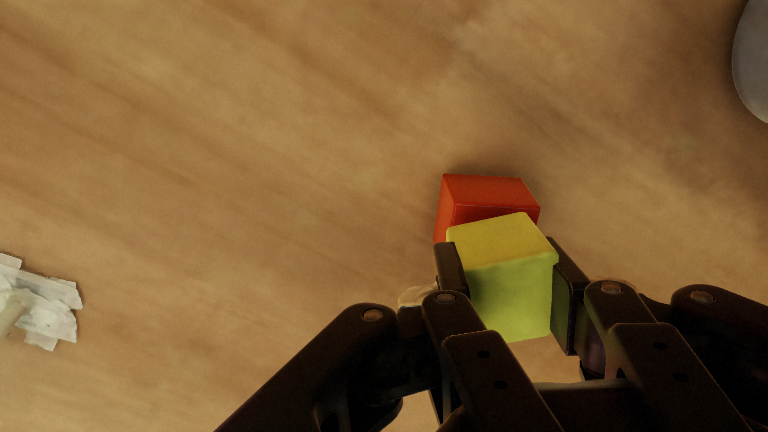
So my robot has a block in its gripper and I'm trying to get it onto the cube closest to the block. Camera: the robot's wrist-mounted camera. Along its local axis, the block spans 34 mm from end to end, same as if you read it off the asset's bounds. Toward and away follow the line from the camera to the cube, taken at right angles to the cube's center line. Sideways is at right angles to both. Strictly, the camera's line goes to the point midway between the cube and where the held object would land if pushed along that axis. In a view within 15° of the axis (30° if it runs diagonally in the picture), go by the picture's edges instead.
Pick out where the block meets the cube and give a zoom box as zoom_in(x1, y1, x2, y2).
zoom_in(360, 130, 600, 370)
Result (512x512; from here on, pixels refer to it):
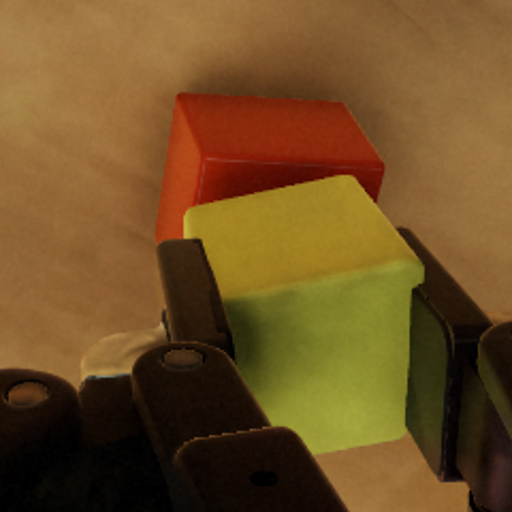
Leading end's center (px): (267, 266)
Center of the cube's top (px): (279, 242)
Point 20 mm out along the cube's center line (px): (309, 305)

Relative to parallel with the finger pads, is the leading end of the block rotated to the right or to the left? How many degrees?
0°
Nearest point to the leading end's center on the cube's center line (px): (292, 270)
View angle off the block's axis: 28°
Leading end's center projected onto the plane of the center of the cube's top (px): (254, 237)

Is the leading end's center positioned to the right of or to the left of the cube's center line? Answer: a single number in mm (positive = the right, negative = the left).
-3.6

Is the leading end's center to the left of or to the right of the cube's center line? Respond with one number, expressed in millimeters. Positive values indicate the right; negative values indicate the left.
-3.6

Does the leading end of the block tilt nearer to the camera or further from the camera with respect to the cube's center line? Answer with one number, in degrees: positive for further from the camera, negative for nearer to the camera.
7
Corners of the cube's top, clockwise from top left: (200, 155), (389, 164), (350, 320), (175, 315)
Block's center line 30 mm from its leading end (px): (308, 356)
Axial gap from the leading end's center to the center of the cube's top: 9.6 mm

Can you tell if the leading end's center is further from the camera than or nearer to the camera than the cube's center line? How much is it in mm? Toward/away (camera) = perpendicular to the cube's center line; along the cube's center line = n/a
Nearer, 2.8 mm
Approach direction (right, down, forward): [-0.05, -0.46, 0.89]
